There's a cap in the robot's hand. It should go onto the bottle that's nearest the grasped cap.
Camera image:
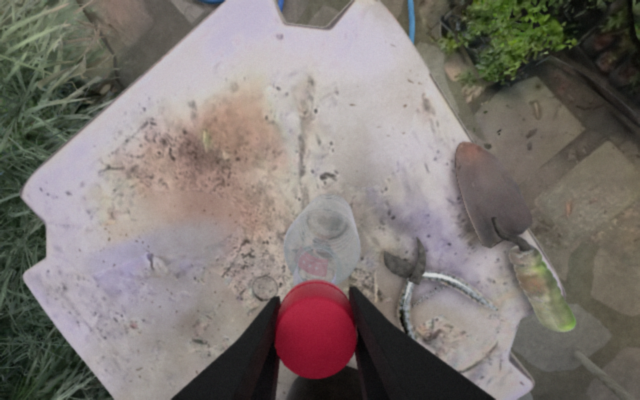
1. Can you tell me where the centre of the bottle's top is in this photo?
(314, 280)
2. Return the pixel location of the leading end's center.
(315, 315)
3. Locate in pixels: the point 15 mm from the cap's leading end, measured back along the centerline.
(315, 335)
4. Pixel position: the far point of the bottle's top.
(310, 299)
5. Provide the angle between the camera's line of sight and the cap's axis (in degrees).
27°
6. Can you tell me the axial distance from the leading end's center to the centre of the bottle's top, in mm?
33.9 mm
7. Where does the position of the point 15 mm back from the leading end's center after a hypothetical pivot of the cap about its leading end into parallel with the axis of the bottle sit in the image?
(311, 339)
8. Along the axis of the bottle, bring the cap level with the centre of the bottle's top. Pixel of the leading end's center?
(321, 279)
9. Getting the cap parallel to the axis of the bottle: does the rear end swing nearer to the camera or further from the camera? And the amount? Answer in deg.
further, 7°
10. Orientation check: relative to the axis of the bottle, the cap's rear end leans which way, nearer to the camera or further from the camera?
nearer
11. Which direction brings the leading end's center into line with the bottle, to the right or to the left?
left
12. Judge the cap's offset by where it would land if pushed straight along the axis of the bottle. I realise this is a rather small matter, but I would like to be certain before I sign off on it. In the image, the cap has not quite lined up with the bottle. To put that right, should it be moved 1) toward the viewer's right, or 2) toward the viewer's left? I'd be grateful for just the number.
2
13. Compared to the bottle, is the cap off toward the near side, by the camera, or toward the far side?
Toward the near side, 1.3 mm.
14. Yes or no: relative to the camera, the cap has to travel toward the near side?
No
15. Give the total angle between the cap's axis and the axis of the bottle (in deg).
9°
